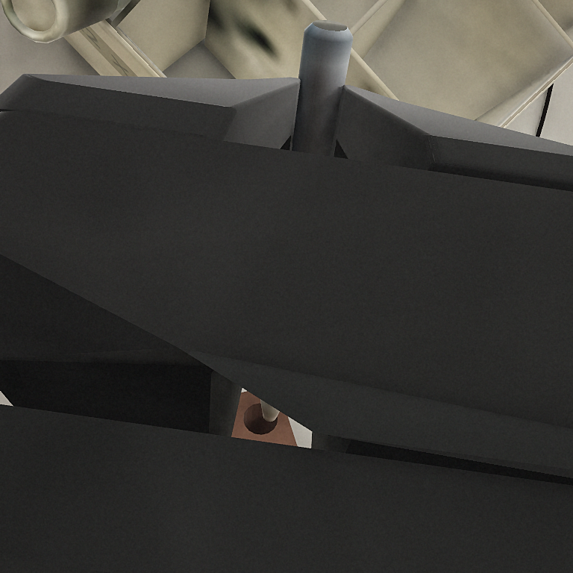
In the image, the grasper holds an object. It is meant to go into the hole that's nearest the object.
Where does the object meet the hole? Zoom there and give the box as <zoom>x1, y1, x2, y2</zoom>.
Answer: <zoom>220, 360, 320, 460</zoom>
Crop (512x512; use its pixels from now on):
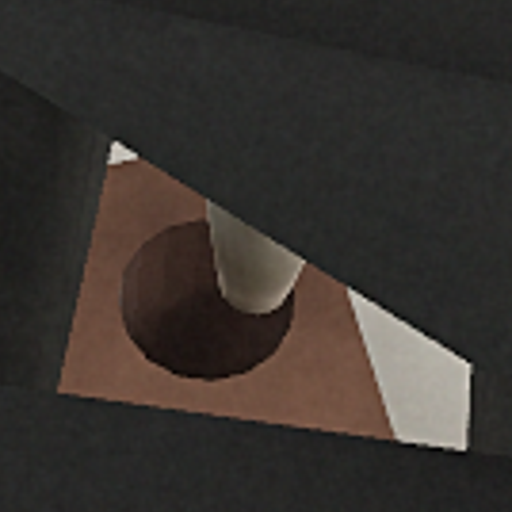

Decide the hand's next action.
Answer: Swing the object's rear end 5° toward the camera, pivoting on its leading end. Move the object 3.3 mm left. Then push it straight in.

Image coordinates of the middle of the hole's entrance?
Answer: [207, 298]

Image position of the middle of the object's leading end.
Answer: [254, 283]

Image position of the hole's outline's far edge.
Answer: [218, 220]

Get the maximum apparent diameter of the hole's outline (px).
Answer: 177 px

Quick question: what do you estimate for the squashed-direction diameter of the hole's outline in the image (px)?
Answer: 159 px

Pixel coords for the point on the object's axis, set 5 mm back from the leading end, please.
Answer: [260, 243]

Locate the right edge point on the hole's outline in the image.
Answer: [295, 310]

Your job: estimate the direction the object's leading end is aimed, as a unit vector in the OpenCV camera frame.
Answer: [-0.11, 0.73, 0.67]

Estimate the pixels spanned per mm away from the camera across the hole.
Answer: 12.5

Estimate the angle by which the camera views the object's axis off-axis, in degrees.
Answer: 34°

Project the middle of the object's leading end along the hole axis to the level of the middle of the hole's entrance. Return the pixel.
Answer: [251, 304]

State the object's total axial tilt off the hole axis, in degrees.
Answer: 5°

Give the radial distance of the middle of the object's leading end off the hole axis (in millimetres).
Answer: 3.3 mm
